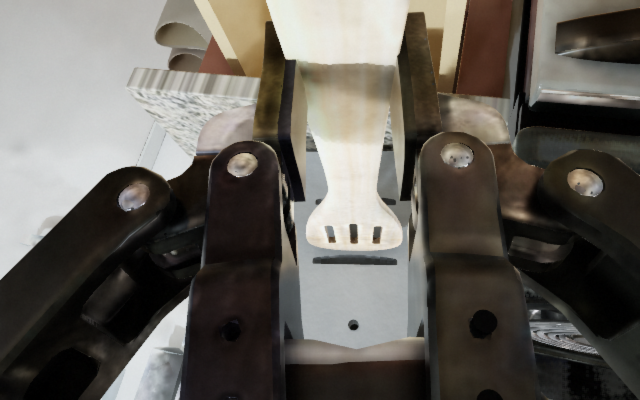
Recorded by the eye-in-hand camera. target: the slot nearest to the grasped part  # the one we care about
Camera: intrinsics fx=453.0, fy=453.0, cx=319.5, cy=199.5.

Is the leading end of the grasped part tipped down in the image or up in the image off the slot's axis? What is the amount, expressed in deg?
5° up
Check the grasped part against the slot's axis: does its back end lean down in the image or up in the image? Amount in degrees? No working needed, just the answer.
5° down
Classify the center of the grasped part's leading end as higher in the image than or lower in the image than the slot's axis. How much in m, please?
0.0075 m higher
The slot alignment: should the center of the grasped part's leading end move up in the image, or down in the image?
Down
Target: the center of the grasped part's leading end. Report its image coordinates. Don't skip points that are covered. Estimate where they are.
(354, 248)
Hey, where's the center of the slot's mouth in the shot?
(354, 259)
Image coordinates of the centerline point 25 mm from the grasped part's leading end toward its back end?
(354, 240)
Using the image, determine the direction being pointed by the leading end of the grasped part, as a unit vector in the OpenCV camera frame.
[0.08, 0.29, 0.95]
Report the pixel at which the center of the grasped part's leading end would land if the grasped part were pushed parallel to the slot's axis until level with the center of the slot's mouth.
(354, 248)
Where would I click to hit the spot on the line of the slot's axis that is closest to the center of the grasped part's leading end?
(354, 259)
